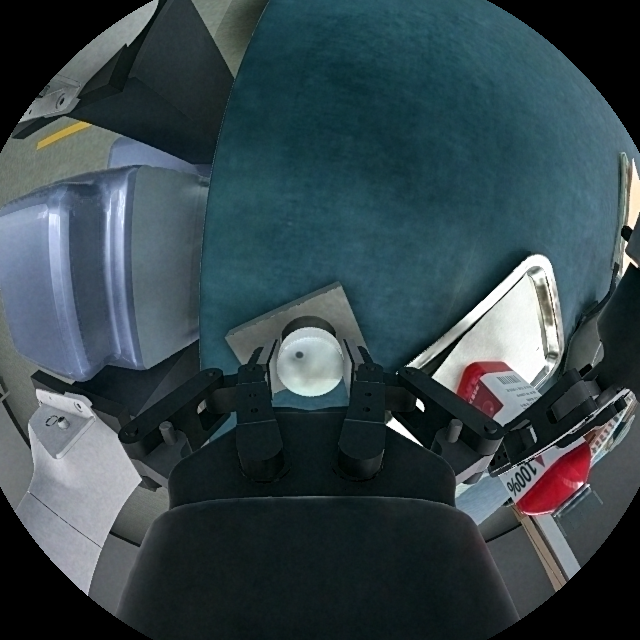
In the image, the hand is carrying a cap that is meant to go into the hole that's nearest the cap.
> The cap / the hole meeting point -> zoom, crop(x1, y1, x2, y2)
crop(260, 290, 360, 390)
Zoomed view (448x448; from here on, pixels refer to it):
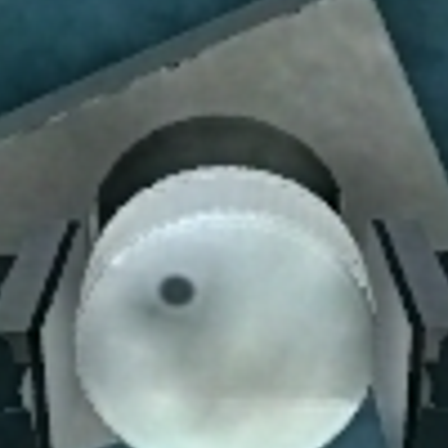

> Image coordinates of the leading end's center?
(225, 297)

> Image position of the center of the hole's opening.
(219, 235)

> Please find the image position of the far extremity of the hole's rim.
(223, 343)

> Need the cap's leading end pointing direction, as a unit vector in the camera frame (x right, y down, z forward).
[-0.05, -0.30, 0.95]

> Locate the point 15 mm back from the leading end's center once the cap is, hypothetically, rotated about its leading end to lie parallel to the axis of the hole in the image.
(228, 353)

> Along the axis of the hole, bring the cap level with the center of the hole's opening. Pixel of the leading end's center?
(222, 233)

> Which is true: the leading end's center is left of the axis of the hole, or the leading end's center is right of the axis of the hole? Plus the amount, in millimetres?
right, 0.6 mm

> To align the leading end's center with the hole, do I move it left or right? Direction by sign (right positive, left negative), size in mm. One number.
-0.6

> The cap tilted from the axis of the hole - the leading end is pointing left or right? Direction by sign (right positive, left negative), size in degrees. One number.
0
